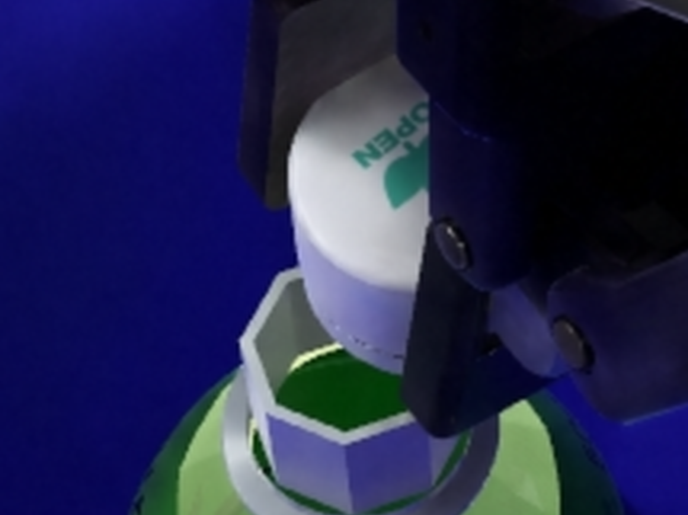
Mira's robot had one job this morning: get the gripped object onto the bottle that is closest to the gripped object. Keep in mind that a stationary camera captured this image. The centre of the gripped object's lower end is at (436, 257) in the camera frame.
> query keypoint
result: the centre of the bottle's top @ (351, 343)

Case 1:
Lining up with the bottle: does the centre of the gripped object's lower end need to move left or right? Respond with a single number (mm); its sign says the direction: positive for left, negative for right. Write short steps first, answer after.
Bottom at (436, 257), bottle at (351, 343)
Gap along the axis ≈ 4.6 mm
Pushed straight on, it lands at (437, 278)
Its miss has a component of 91.7 px right
Scale that way ≈ 9.02 px/mm
Offset = 91.7 / 9.02 = 10.2 mm
=> 10.2

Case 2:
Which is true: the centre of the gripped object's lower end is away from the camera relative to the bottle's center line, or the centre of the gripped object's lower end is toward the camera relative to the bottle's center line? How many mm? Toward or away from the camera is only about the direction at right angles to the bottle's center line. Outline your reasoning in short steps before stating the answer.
Bottom at (436, 257), bottle at (351, 343)
Gap along the axis ≈ 4.6 mm
Pushed straight on, it lands at (437, 278)
Its miss has a component of 57.0 px away from the camera
Scale that way ≈ 7.83 px/mm
Offset = 57.0 / 7.83 = 7.3 mm
=> away, 7.3 mm

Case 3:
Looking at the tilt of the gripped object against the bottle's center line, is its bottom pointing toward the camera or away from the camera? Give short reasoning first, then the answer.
If it were straight, the gripped object would be seen about 31° from end-on
It's seen about 28° from end-on
Its back end leans 31 - 28 = 3° toward the camera, so its bottom points away from the camera
=> away
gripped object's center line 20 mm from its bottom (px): (428, 167)
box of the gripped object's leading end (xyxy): [302, 140, 570, 380]
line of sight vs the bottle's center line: 30 deg
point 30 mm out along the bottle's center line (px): (334, 197)
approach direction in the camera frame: [0.01, 0.60, 0.80]
